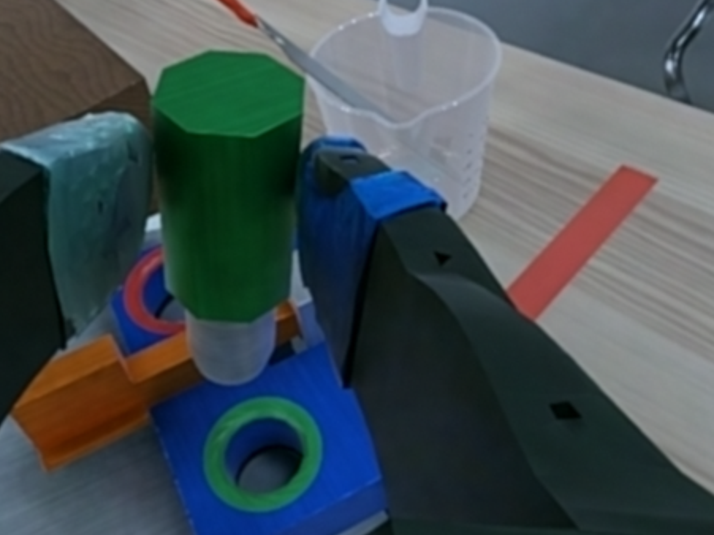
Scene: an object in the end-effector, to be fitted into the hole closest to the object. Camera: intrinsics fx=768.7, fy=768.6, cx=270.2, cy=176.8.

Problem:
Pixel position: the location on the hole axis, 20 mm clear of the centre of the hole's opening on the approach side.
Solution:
[244, 404]
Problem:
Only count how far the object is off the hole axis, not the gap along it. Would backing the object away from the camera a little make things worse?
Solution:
Yes
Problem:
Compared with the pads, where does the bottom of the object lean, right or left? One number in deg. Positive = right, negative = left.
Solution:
1
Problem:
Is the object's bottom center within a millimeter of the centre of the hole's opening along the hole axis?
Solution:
No
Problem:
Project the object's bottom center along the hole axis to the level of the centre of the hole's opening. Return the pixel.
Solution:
[260, 434]
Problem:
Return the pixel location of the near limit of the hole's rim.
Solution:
[277, 491]
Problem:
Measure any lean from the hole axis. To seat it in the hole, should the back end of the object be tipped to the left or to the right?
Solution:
left
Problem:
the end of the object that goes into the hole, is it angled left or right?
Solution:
left
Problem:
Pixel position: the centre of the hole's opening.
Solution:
[262, 451]
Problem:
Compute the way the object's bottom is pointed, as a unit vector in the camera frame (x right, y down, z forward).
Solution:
[-0.03, 0.77, 0.64]
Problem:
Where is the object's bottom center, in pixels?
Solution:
[231, 355]
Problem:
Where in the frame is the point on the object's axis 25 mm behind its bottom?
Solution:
[230, 269]
